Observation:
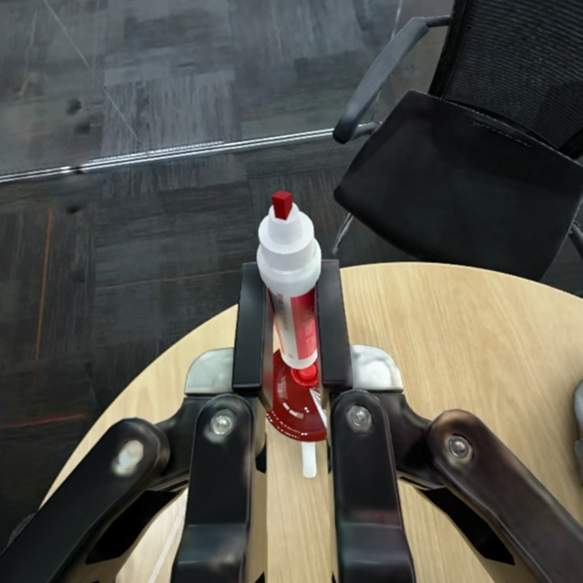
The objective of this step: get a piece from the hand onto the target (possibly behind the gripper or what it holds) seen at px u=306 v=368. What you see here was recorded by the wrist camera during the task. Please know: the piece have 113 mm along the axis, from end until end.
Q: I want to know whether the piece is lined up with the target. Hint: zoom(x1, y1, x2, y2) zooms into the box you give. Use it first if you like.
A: zoom(260, 300, 360, 400)
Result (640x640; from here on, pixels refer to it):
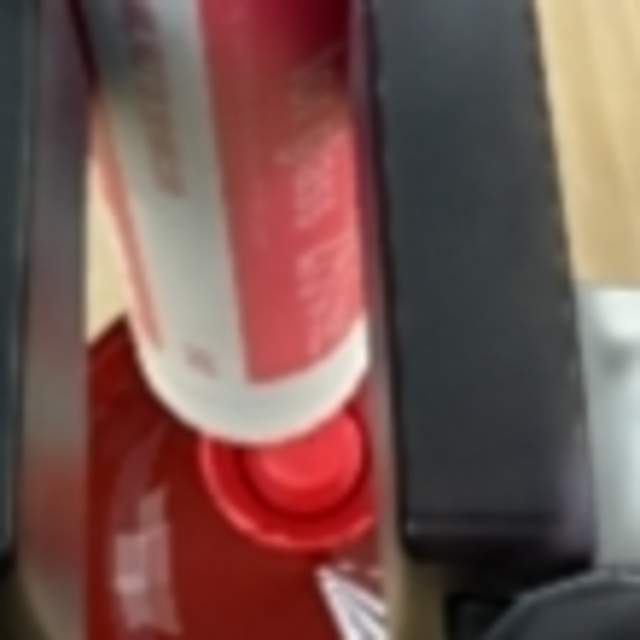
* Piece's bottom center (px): (255, 329)
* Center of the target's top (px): (301, 438)
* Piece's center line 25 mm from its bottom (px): (243, 226)
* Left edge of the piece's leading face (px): (140, 330)
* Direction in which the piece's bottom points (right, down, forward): [0.05, 0.44, 0.90]
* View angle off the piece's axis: 16.1°
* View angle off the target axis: 4.8°
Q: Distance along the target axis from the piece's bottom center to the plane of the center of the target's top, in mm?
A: Hard to tell when looking along the axis: about 19 to 40 mm. A look from the side would settle it.
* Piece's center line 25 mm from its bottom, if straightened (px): (245, 279)
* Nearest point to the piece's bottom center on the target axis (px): (300, 407)
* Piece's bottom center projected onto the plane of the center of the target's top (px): (262, 370)
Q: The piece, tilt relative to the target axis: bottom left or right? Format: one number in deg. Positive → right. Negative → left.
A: +0.4
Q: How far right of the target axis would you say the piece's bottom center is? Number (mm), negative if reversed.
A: -3.5
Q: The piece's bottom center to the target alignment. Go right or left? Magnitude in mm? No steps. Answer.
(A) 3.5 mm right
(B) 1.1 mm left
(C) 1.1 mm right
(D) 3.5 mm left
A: A
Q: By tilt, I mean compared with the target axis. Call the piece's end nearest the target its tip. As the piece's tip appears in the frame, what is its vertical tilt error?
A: Tip tilted down
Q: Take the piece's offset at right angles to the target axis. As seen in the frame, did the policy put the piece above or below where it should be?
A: Above
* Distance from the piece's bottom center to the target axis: 7.0 mm
